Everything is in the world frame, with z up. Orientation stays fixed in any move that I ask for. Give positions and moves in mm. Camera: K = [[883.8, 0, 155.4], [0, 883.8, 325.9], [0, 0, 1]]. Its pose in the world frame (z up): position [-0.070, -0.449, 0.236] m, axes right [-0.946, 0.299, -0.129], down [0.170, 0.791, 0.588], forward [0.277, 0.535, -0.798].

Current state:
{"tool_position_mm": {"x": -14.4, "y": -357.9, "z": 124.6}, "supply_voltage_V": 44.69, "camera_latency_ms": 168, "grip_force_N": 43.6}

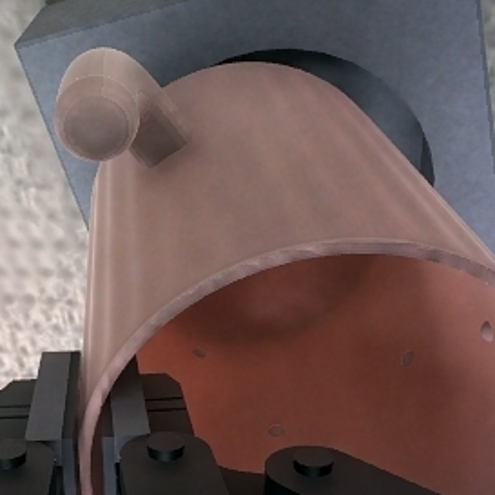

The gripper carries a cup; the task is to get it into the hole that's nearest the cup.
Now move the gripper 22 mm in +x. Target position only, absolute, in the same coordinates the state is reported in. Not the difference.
{"x": 7.6, "y": -357.9, "z": 124.6}
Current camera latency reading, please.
168 ms
